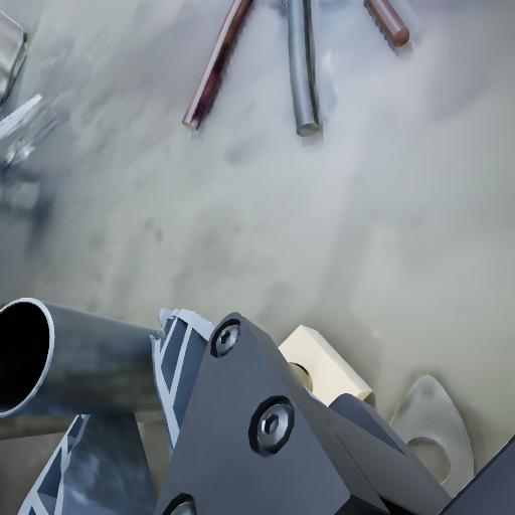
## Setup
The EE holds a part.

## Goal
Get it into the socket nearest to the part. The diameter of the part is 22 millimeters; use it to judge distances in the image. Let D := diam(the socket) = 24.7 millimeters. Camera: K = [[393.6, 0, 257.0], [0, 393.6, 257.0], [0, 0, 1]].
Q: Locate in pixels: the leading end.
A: (289,385)
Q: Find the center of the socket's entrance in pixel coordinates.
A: (290,386)
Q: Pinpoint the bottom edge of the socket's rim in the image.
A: (291,410)
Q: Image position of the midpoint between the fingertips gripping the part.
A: (140,341)
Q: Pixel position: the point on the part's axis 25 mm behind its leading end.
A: (271,383)
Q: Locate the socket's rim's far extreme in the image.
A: (269,386)
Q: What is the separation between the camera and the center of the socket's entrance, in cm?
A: 22.3 cm
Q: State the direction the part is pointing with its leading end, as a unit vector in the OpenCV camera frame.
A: [0.40, 0.32, 0.86]
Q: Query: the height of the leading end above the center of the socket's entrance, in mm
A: 2.7
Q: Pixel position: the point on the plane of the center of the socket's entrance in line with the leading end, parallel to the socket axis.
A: (291,385)
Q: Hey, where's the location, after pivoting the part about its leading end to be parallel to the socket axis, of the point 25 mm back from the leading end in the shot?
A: (270,385)
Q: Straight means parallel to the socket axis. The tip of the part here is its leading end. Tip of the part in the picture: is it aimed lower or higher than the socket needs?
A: lower
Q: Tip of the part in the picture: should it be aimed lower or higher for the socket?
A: higher
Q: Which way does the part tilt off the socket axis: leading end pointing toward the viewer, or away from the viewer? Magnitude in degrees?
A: 1 deg away
